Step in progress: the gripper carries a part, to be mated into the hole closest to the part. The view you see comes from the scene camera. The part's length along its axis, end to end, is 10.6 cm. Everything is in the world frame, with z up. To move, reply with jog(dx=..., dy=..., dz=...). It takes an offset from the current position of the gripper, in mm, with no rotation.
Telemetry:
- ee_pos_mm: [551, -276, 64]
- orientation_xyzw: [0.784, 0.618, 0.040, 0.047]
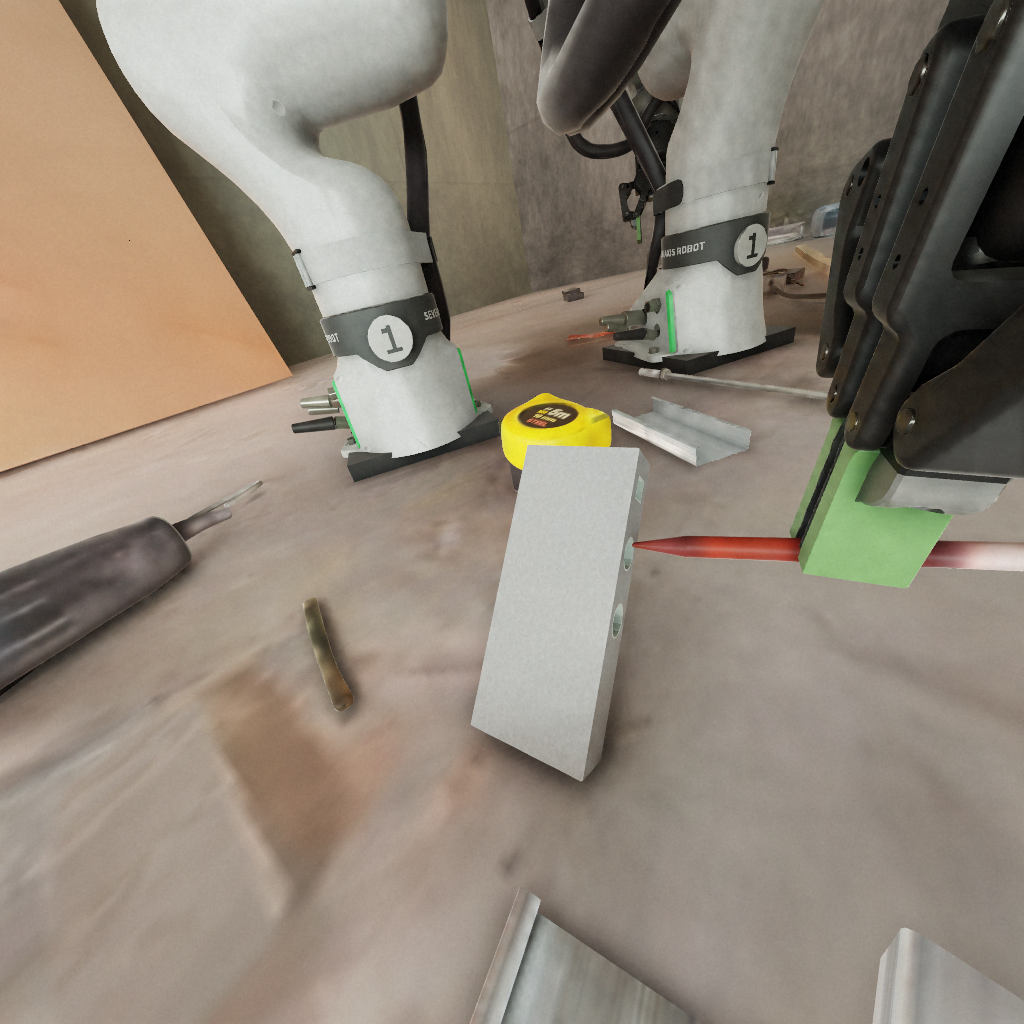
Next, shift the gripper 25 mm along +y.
jog(dx=0, dy=25, dz=0)
